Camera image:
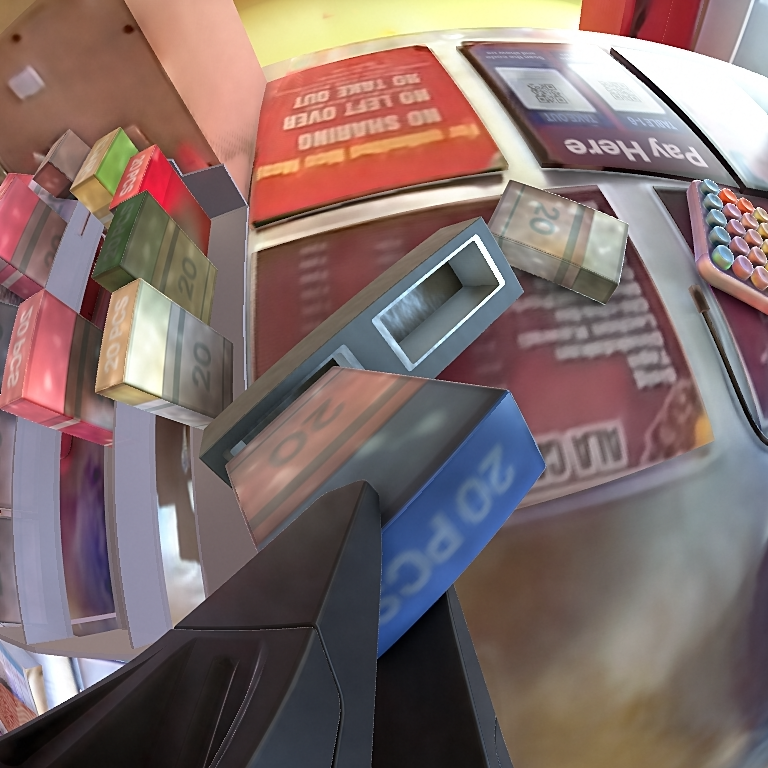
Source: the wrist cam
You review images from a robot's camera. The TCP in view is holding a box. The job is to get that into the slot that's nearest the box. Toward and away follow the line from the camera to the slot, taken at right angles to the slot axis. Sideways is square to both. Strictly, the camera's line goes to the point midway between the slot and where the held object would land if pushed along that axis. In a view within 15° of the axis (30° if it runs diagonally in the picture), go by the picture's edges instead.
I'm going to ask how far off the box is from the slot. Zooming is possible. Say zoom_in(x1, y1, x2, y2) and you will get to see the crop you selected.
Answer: zoom_in(110, 280, 520, 690)
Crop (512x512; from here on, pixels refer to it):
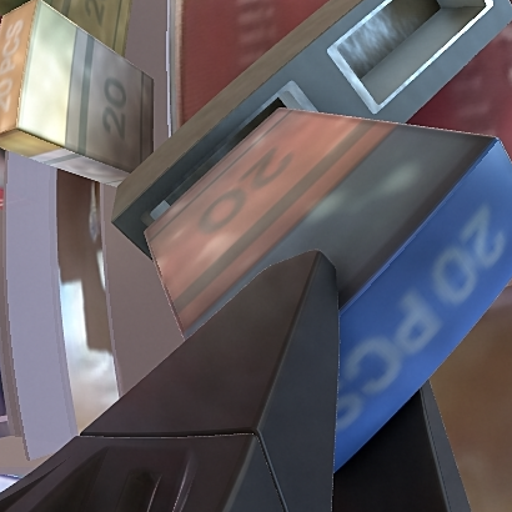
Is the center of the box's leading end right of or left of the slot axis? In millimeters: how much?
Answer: left, 4.2 mm
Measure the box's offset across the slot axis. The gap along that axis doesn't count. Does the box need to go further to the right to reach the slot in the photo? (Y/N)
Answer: Y
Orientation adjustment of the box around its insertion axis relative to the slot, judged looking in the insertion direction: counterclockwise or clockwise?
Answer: counterclockwise
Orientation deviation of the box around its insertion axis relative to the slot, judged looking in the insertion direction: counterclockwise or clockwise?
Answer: clockwise
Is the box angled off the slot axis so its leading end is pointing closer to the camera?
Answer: no
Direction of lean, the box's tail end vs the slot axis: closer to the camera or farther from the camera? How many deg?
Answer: closer, 2°
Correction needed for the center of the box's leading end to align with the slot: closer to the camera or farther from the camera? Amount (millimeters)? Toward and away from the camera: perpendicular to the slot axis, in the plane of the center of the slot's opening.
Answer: closer, 0.7 mm
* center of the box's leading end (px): (236, 195)
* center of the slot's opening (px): (243, 180)
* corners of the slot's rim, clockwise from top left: (148, 214), (287, 88), (334, 146), (203, 265)
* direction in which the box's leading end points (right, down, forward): [-0.48, -0.09, 0.87]
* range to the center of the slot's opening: 14.7 cm
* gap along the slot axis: 6.3 mm
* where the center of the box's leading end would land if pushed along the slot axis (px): (232, 189)
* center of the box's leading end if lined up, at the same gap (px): (247, 186)
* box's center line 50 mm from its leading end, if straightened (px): (281, 274)
